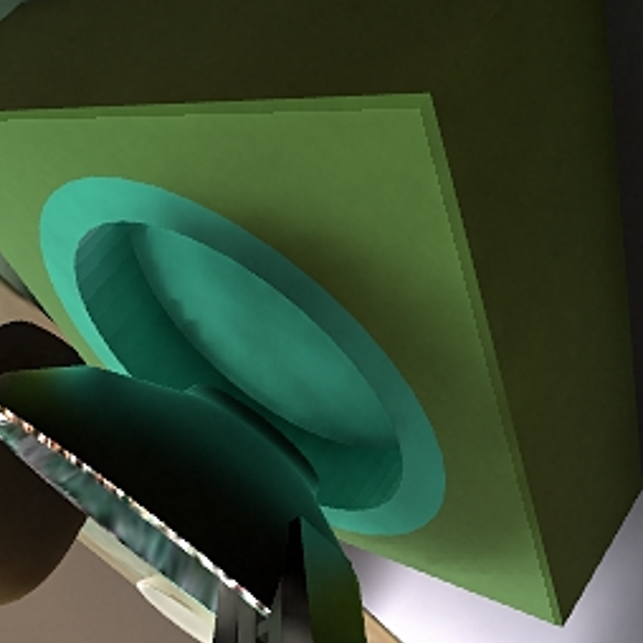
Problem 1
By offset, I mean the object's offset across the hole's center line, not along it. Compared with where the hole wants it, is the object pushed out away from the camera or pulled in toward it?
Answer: Pulled in
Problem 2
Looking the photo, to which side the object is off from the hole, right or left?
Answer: Right
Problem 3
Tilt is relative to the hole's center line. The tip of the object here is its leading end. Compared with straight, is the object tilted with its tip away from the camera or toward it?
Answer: It's tilted with its tip toward the camera.
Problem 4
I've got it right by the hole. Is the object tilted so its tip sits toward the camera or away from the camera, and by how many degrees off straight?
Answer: Tip toward the camera, 7°
